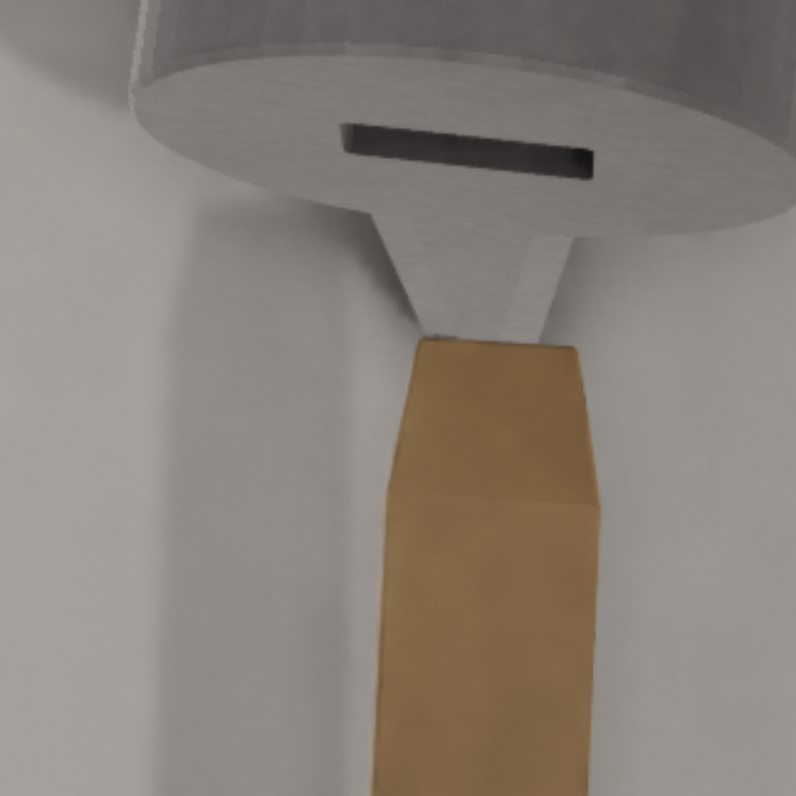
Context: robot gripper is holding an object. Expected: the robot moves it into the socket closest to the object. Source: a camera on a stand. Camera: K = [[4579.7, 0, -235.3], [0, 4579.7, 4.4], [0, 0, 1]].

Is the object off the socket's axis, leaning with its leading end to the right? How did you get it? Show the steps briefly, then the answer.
Leading end at (497, 341)
20 mm back along its center line: (480, 695)
If it were straight, that would be at (457, 690)
The difference has a component of 24.1 px to the right
At about 18.05 px/mm, that's 24.1 / 18.05 = 1.3 mm
Its rear end leans asin(1.3 / 20) = 4° that way, so its leading end points to the left
Answer: No

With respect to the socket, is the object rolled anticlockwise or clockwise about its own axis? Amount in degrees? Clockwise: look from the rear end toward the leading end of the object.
6 degrees clockwise

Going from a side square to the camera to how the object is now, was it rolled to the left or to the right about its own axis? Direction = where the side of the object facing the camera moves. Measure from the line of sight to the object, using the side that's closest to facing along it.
Right

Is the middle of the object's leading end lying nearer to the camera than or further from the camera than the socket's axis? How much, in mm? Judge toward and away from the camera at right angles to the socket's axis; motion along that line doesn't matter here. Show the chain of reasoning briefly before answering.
Leading end at (497, 341), socket at (466, 151)
Gap along the axis ≈ 12.1 mm
Pushed straight in, it lands at (520, 138)
Its miss has a component of 19.7 px nearer to the camera
Scale that way ≈ 4.21 px/mm
Offset = 19.7 / 4.21 = 4.7 mm
Answer: 4.7 mm nearer

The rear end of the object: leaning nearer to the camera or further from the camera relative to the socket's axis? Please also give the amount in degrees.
8 degrees further

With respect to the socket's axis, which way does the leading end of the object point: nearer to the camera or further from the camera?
Nearer

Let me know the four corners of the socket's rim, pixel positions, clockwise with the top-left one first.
(338, 121), (594, 149), (592, 180), (344, 153)

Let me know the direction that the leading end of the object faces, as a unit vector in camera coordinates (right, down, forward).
[0.07, -0.99, 0.13]

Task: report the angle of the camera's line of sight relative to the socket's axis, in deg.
76

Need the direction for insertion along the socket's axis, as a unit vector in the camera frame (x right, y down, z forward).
[0.15, -0.96, 0.25]
